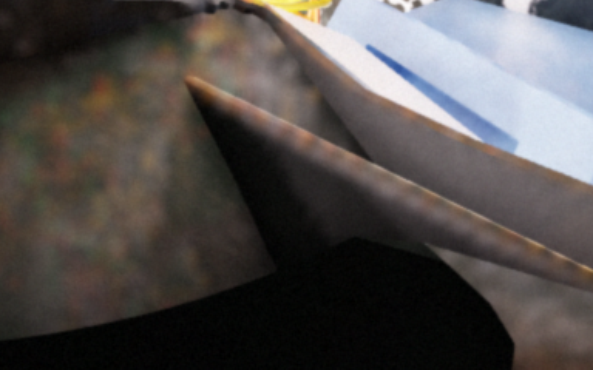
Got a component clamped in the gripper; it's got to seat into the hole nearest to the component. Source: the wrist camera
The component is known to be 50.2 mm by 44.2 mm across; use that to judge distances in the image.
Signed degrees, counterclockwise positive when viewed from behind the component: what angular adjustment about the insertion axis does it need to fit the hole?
+3
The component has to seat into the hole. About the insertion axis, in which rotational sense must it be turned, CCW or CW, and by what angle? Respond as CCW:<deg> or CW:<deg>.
CCW:3
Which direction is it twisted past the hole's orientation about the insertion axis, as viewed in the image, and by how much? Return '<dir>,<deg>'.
clockwise,3
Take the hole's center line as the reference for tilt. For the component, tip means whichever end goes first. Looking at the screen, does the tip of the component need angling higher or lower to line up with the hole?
Lower
